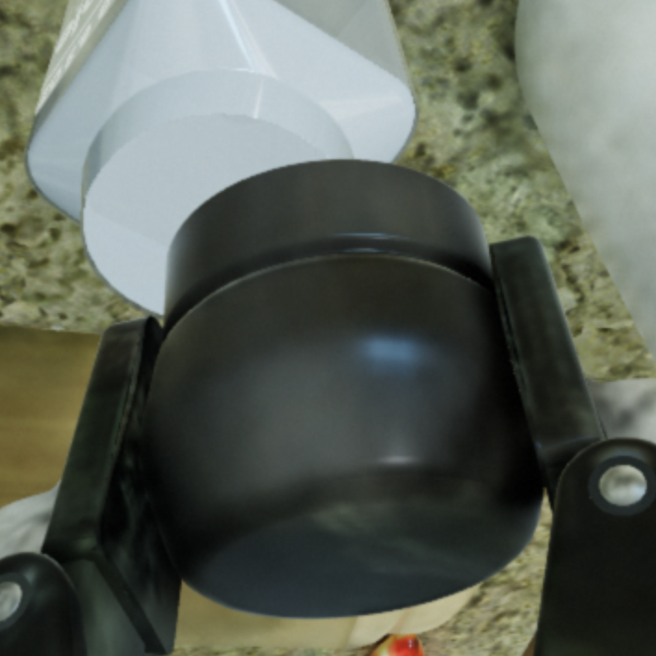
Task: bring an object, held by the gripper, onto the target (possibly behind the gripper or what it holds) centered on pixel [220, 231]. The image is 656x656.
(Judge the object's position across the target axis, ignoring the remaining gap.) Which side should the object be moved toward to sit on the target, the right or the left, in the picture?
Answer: left
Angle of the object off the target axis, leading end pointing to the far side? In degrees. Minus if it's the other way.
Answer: -14
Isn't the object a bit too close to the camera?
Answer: No
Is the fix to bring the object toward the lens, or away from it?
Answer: Toward the lens, 2 mm.
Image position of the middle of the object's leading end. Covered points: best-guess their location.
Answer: (327, 261)
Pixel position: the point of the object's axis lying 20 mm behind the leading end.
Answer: (341, 384)
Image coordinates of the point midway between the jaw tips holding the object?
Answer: (335, 320)
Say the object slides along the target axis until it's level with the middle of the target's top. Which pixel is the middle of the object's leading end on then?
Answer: (323, 231)
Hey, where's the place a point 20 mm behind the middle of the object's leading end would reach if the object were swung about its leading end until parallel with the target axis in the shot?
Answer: (341, 362)
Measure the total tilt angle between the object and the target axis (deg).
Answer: 14
